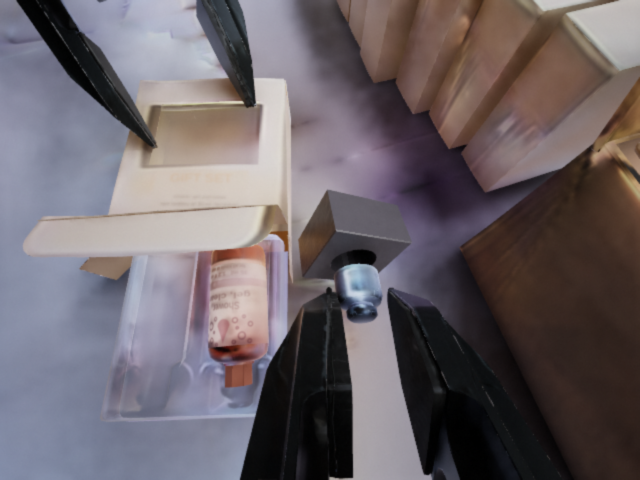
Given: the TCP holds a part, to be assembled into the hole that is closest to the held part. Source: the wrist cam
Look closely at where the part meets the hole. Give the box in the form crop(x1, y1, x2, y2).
crop(280, 220, 410, 350)
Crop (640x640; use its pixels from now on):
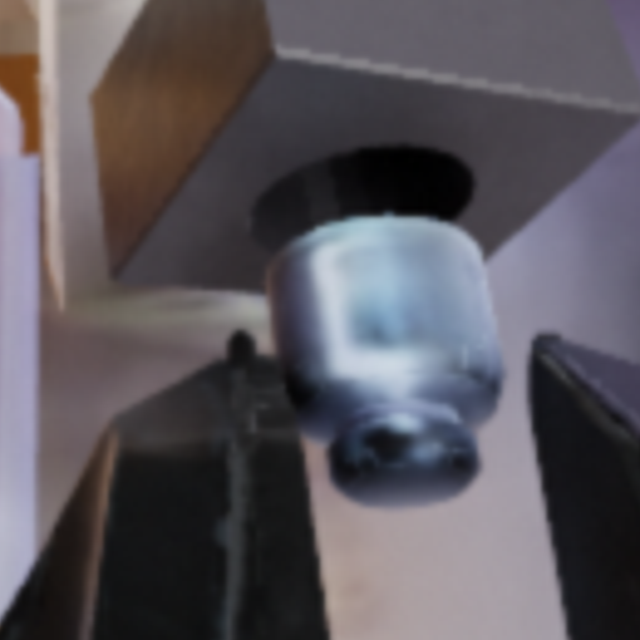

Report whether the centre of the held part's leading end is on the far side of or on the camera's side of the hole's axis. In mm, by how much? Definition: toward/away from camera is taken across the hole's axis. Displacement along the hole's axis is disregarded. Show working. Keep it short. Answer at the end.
Leading end at (372, 270), hole at (361, 207)
Gap along the axis ≈ 6.4 mm
Pushed straight in, it lands at (356, 203)
Its miss has a component of 5.4 px towards the camera
Scale that way ≈ 5.95 px/mm
Offset = 5.4 / 5.95 = 0.9 mm
=> 0.9 mm to the camera's side

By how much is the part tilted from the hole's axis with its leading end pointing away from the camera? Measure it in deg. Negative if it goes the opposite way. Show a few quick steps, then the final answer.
Leading end at (372, 270)
10 mm back along its center line: (390, 383)
If it were straight, that would be at (399, 384)
The difference has a component of 2.2 px towards the camera
At about 5.11 px/mm, that's 2.2 / 5.11 = 0.4 mm
Its back end leans asin(0.4 / 10) = 2° that way, so its leading end points away from the camera
=> +2

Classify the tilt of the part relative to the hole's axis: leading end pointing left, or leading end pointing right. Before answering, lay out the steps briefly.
Leading end at (372, 270)
10 mm back along its center line: (390, 383)
If it were straight, that would be at (399, 384)
The difference has a component of 8.5 px left
At about 13.11 px/mm, that's 8.5 / 13.11 = 0.6 mm
Its back end leans asin(0.6 / 10) = 3° that way, so its leading end points right
=> right

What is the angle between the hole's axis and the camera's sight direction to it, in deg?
60

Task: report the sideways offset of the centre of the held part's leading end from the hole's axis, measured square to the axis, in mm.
1.0
